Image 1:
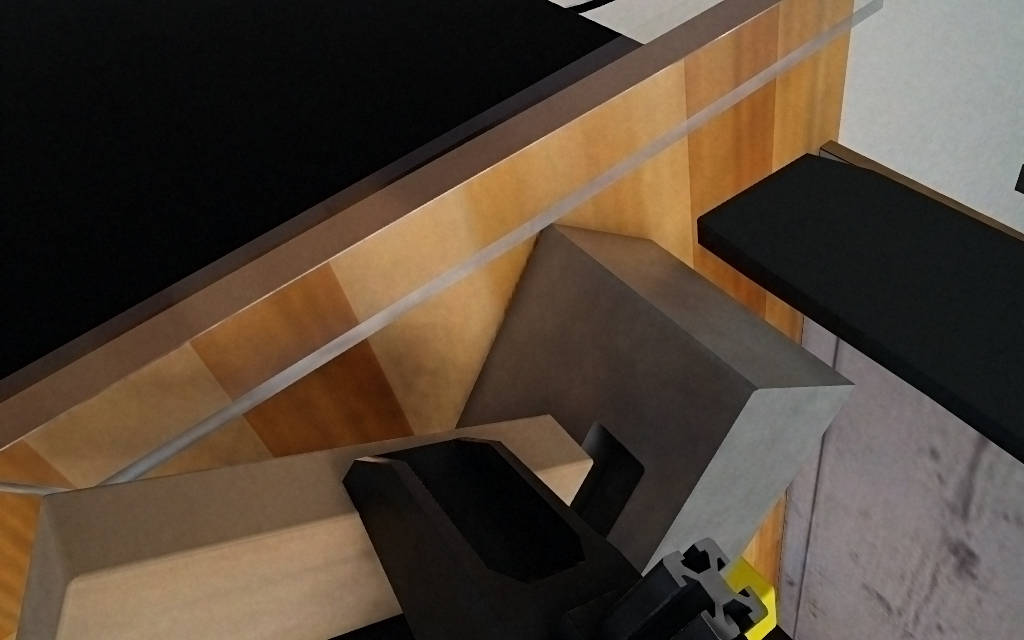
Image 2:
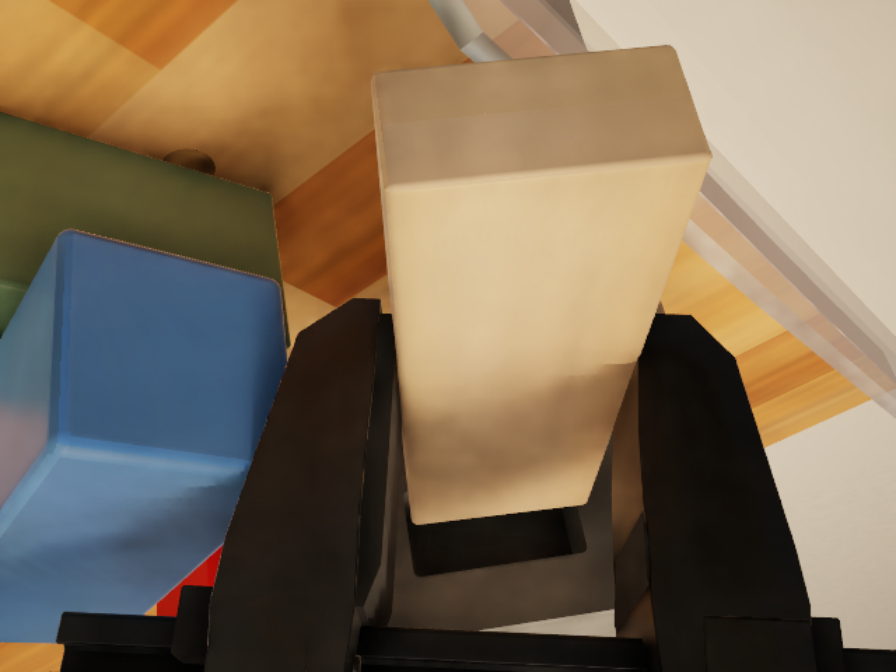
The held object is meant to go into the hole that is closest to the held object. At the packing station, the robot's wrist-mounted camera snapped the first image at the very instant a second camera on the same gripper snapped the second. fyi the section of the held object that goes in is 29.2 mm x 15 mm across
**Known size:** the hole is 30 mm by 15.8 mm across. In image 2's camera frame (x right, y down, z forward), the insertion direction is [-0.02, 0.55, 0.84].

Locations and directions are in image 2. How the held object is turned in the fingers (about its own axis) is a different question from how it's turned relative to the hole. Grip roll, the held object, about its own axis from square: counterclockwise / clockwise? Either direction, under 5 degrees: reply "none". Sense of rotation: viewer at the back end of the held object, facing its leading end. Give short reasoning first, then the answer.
Across its leading end, its midline runs from (407, 485) to (579, 465)
Square in the fingers, that would run from (407, 471) to (581, 479)
So it's rolled about 10° counterclockwise
=> Counterclockwise
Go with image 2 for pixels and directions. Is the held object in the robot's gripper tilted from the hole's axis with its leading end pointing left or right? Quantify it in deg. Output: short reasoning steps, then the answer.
Leading end at (494, 475)
50 mm back along its center line: (509, 316)
If it were straight, that would be at (516, 304)
The difference has a component of 5.4 px left
At about 7.96 px/mm, that's 5.4 / 7.96 = 0.7 mm
Its back end leans asin(0.7 / 50) = 1° that way, so its leading end points right
=> Right, 1 degree
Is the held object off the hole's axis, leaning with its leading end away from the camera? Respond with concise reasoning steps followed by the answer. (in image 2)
Leading end at (494, 475)
50 mm back along its center line: (509, 316)
If it were straight, that would be at (516, 304)
The difference has a component of 12.2 px toward the camera
At about 6.52 px/mm, that's 12.2 / 6.52 = 1.9 mm
Its back end leans asin(1.9 / 50) = 2° that way, so its leading end points away from the camera
=> Yes
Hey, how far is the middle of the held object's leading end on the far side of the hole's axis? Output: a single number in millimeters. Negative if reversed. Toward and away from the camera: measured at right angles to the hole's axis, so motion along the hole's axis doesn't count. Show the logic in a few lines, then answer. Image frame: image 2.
Image 2: leading end at (494, 475), hole at (493, 521)
Image 1: leading end at (543, 491), hole at (588, 499)
Let g be the gap along the axis, d the offset away from image 2's camera, and s the offset to the right in image 2
s ≈ -1.0 mm
In image 2 it looks 7.5 mm out along the axis: 0.39 g + 0.92 d + 0.01 s = 7.5
In image 1 it looks 8.7 mm out along the axis: 0.69 g + 0.29 d - 0.67 s = 8.7
Solving: g = 10.0 mm, d = 3.9 mm
=> +3.9
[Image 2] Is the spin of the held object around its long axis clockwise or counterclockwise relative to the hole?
Clockwise
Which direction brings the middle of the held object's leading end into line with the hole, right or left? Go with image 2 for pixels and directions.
Right
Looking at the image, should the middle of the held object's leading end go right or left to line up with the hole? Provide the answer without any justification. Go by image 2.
Right
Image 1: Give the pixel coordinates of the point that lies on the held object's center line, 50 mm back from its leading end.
(320, 538)
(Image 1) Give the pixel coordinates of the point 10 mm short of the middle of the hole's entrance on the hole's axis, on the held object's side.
(554, 505)
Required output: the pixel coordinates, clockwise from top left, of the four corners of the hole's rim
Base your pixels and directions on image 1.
(595, 418), (646, 468), (582, 580), (538, 526)
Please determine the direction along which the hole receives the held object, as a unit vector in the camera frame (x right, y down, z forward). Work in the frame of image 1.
[0.74, 0.04, 0.67]
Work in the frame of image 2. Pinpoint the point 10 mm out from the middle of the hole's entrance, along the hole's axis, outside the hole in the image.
(497, 497)
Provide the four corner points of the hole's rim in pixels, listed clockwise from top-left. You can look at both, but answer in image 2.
(401, 492), (567, 468), (588, 551), (414, 577)
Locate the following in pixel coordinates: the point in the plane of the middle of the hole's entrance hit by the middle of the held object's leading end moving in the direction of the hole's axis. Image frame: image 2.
(490, 500)
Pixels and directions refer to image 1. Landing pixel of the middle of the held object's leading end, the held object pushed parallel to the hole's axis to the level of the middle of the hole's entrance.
(577, 485)
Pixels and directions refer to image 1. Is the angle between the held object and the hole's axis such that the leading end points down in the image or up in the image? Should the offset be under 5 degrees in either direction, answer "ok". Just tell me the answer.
ok
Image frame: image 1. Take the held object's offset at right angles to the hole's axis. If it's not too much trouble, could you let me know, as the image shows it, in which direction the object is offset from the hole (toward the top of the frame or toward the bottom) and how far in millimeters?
Toward the top of the frame, 3.1 mm
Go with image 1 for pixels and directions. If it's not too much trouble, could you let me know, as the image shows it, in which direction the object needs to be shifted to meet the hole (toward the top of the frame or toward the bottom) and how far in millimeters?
Toward the bottom of the frame, 3.1 mm
